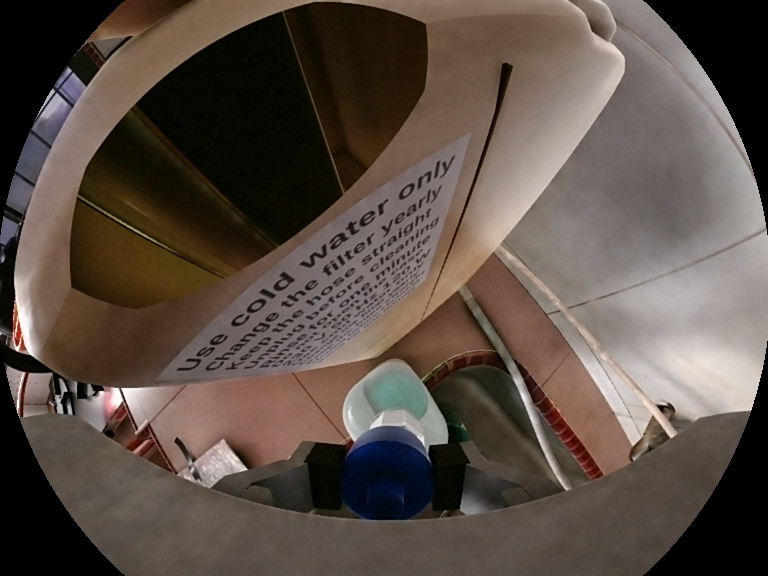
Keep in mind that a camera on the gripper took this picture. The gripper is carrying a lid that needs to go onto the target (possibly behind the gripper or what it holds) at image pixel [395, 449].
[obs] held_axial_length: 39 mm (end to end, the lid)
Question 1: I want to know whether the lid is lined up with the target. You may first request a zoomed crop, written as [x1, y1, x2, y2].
[350, 390, 500, 540]
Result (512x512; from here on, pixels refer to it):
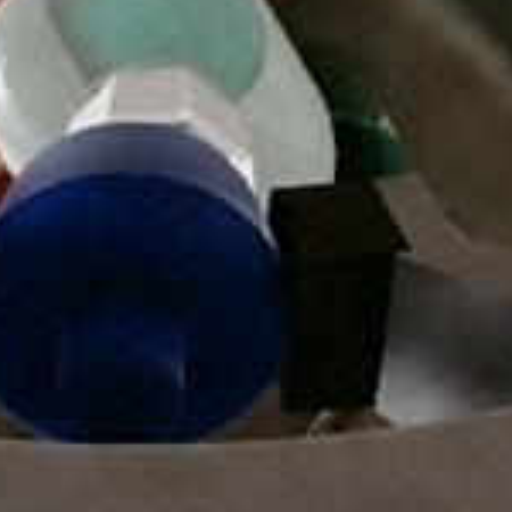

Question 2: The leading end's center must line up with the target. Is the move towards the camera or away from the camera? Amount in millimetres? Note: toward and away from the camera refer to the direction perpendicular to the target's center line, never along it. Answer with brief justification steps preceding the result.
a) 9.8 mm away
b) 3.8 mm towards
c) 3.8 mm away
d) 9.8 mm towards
Leading end at (130, 242), target at (155, 201)
Gap along the axis ≈ 3.4 mm
Pushed straight on, it lands at (131, 230)
Its miss has a component of 29.6 px away from the camera
Scale that way ≈ 7.81 px/mm
Offset = 29.6 / 7.81 = 3.8 mm
Answer: b

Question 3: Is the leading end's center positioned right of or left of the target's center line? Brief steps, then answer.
Leading end at (130, 242), target at (155, 201)
Gap along the axis ≈ 3.4 mm
Pushed straight on, it lands at (131, 230)
Its miss has a component of 23.2 px left
Scale that way ≈ 8.98 px/mm
Offset = 23.2 / 8.98 = 2.6 mm
Answer: Left

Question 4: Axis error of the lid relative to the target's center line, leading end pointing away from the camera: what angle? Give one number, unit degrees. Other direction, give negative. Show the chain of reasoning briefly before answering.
Leading end at (130, 242)
30 mm back along its center line: (121, 358)
If it were straight, that would be at (117, 381)
The difference has a component of 22.2 px towards the camera
At about 9.83 px/mm, that's 22.2 / 9.83 = 2.3 mm
Its tail end leans asin(2.3 / 30) = 4° that way, so its leading end points away from the camera
Answer: 4

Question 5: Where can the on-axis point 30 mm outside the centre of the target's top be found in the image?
(153, 325)

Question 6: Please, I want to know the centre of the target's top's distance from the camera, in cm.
10.8 cm

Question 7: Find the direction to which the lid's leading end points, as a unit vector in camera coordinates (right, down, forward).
[0.04, 0.30, 0.95]

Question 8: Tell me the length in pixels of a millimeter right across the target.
9.0

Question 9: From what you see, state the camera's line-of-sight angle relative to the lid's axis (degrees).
19

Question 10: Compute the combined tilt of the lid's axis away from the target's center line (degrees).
4
